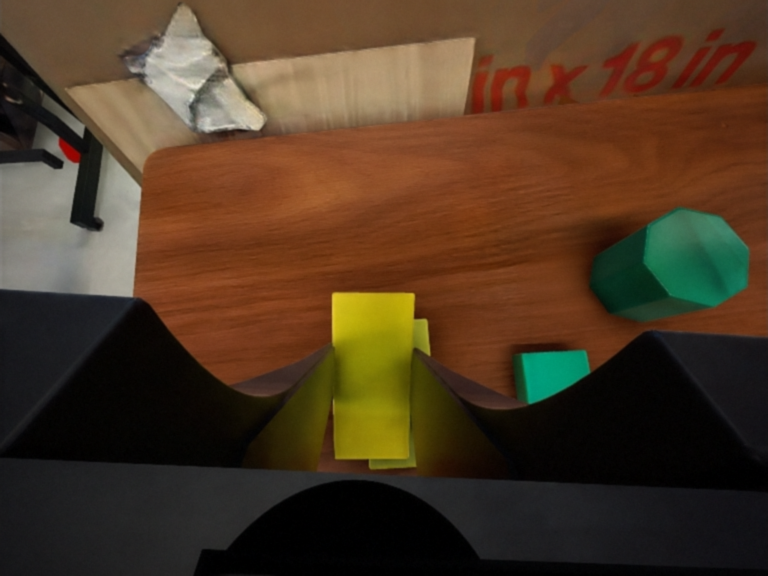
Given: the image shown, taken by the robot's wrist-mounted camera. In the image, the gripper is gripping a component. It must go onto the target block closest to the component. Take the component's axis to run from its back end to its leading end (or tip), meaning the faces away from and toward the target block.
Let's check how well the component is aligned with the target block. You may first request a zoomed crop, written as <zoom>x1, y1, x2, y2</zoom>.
<zoom>280, 210, 620, 550</zoom>
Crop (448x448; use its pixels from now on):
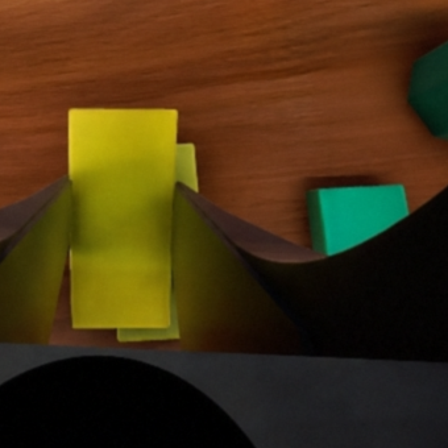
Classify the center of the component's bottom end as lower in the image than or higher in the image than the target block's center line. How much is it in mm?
higher, 5 mm
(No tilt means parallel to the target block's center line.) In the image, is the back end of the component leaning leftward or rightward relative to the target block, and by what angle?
Rightward, 4°
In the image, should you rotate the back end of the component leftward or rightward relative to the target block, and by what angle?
Leftward, 4°
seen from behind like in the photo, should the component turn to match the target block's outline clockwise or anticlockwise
anticlockwise
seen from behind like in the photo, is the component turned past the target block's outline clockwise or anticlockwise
clockwise
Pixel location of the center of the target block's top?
(157, 237)
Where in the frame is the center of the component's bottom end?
(122, 222)
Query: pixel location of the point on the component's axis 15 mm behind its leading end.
(122, 222)
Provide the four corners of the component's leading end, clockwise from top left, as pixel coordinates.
(77, 127), (167, 127), (171, 326), (71, 327)
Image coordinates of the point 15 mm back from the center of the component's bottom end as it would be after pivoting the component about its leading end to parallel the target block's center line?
(118, 222)
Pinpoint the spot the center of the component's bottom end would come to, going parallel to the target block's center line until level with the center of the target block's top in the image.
(123, 221)
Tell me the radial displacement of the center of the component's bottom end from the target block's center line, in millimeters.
12 mm
